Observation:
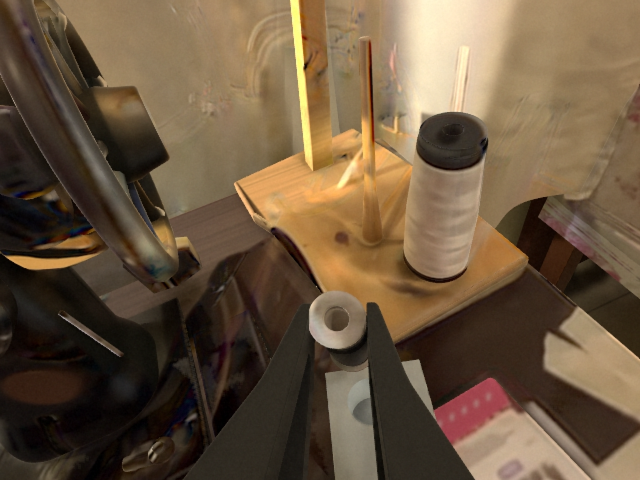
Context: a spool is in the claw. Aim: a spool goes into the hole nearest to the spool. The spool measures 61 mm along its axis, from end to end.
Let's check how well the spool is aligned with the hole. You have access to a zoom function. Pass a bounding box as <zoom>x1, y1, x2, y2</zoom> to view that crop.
<zoom>240, 180, 530, 470</zoom>
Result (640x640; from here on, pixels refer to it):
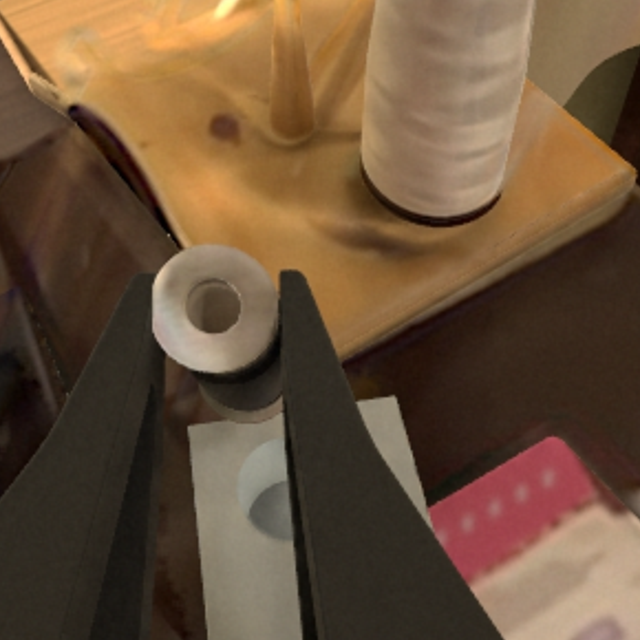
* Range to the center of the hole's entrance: 20.3 cm
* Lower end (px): (247, 373)
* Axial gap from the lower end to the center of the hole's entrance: 35 mm

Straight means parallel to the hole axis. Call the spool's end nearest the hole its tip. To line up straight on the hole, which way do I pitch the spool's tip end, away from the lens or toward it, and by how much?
Toward the lens, 19.5°
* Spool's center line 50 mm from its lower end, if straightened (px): (220, 222)

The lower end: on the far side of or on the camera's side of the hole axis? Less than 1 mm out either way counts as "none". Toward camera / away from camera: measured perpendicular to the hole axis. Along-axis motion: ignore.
Far side

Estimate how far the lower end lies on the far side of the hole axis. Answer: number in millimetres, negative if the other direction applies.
10
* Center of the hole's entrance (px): (290, 487)
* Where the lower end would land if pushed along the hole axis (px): (260, 446)
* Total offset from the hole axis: 11 mm
